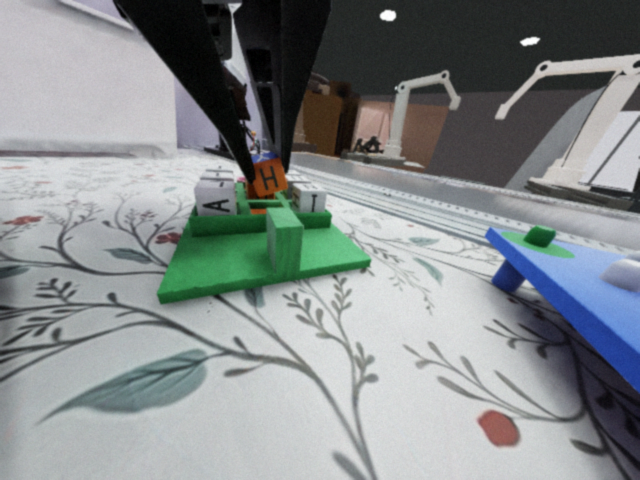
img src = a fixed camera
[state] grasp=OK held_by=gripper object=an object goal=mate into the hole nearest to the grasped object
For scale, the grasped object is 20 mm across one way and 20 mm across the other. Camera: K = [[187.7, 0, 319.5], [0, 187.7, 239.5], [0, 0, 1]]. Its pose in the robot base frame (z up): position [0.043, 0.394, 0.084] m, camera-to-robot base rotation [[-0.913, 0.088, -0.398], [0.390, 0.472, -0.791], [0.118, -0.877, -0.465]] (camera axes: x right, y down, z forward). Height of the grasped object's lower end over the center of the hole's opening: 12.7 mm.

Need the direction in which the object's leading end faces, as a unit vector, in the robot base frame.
[-0.30, -0.09, -0.95]
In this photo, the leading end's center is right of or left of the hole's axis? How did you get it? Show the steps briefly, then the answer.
Leading end at [271, 188], hole at [267, 207]
Gap along the axis ≈ 12.7 mm
Pushed straight in, it lands at [271, 205]
Its miss has a component of 4.1 px right
Scale that way ≈ 1.47 px/mm
Offset = 4.1 / 1.47 = 2.8 mm
Answer: right
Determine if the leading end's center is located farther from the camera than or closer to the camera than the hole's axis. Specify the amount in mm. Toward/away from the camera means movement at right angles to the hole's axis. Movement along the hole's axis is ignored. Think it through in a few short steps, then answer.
Leading end at [271, 188], hole at [267, 207]
Gap along the axis ≈ 12.7 mm
Pushed straight in, it lands at [271, 205]
Its miss has a component of 1.7 px farther from the camera
Scale that way ≈ 0.47 px/mm
Offset = 1.7 / 0.47 = 3.6 mm
Answer: farther, 3.6 mm
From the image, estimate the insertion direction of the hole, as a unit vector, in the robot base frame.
[0.00, 0.00, -1.00]
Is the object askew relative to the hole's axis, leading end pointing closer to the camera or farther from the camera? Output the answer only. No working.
farther
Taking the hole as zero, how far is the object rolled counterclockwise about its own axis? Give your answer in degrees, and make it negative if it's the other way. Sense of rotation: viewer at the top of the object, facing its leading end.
-2
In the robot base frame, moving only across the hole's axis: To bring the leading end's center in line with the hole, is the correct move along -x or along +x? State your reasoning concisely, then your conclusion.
Move right ≈ -2.8 mm, along [-0.99, 0.17, 0.00]
Move farther from the camera ≈ -3.5 mm, along [-0.17, -0.99, 0.00]
x: -2.8 × -0.99 + -3.5 × -0.17 = 3.4 mm
Answer: +x
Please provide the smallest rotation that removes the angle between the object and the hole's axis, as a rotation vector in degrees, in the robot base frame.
[5, -17, 0]
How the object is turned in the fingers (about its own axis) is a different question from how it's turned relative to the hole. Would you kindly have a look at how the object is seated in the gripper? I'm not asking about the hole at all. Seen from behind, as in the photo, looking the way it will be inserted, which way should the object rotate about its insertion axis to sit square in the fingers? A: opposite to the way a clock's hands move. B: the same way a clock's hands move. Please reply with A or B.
A
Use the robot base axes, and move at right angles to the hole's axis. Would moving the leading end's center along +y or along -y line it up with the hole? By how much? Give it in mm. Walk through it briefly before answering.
Move right ≈ -2.8 mm, along [-0.99, 0.17, 0.00]
Move farther from the camera ≈ -3.5 mm, along [-0.17, -0.99, 0.00]
y: -2.8 × 0.17 + -3.5 × -0.99 = 3.0 mm
Answer: +y, 3.0 mm
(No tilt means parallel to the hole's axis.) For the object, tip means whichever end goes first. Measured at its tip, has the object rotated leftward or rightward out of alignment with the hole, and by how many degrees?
Rightward, 16°
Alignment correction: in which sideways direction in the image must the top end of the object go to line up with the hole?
Right
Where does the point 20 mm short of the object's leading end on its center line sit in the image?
[261, 157]
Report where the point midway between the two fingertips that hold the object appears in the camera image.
[266, 174]
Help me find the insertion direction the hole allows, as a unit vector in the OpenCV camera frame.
[-0.12, 0.88, 0.47]
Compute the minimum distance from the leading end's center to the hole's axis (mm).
4.5 mm
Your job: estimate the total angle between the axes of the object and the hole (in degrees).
18 deg
